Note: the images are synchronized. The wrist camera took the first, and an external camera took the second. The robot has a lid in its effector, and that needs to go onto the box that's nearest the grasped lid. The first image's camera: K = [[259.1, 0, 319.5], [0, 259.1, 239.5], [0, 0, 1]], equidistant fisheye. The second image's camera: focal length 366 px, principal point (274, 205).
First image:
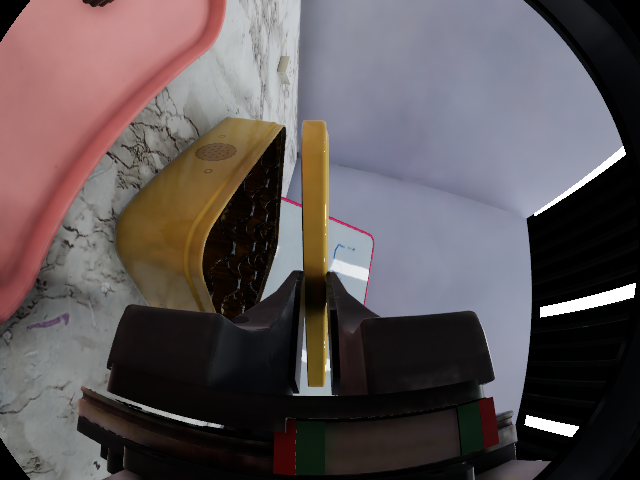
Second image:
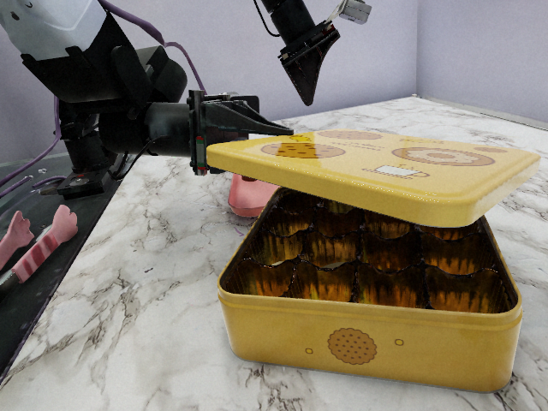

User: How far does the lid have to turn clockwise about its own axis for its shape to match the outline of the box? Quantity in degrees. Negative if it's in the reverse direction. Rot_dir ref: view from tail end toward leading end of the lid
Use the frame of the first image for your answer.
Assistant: -27

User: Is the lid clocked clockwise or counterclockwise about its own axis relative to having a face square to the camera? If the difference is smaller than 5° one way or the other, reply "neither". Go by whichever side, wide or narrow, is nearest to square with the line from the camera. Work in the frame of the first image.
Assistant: counterclockwise

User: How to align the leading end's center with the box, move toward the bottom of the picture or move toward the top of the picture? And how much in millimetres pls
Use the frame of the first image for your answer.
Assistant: down, 14.6 mm

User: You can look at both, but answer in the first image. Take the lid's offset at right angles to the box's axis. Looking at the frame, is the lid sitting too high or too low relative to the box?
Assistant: Too high

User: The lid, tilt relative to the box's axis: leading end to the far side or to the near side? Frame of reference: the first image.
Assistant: far side

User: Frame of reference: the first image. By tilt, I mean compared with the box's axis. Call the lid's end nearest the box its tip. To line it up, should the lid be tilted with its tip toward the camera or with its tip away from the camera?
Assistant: Tilt it 2° with its tip toward the camera.

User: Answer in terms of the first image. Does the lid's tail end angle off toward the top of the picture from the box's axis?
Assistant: yes

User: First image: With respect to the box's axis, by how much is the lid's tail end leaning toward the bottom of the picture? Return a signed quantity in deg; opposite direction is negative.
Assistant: -11

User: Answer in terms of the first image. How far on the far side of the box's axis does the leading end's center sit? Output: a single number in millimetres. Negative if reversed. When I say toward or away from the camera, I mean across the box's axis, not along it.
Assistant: -2.3
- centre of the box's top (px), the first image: (258, 248)
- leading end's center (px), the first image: (310, 242)
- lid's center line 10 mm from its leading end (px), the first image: (321, 242)
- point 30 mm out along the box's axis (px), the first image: (290, 254)
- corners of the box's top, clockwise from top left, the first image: (288, 119), (278, 246), (238, 372), (194, 253)
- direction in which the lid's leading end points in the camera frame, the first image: [-1.00, 0.00, 0.01]
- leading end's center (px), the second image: (371, 166)
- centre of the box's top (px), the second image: (359, 226)
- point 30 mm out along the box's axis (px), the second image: (358, 191)
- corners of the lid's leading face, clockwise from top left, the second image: (195, 162), (338, 139), (542, 169), (457, 236)
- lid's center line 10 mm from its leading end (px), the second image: (372, 152)
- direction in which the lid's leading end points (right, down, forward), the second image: [-0.02, 0.95, 0.32]
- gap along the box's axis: 45.8 mm
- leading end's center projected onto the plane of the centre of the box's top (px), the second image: (372, 219)
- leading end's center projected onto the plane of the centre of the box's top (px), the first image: (260, 232)
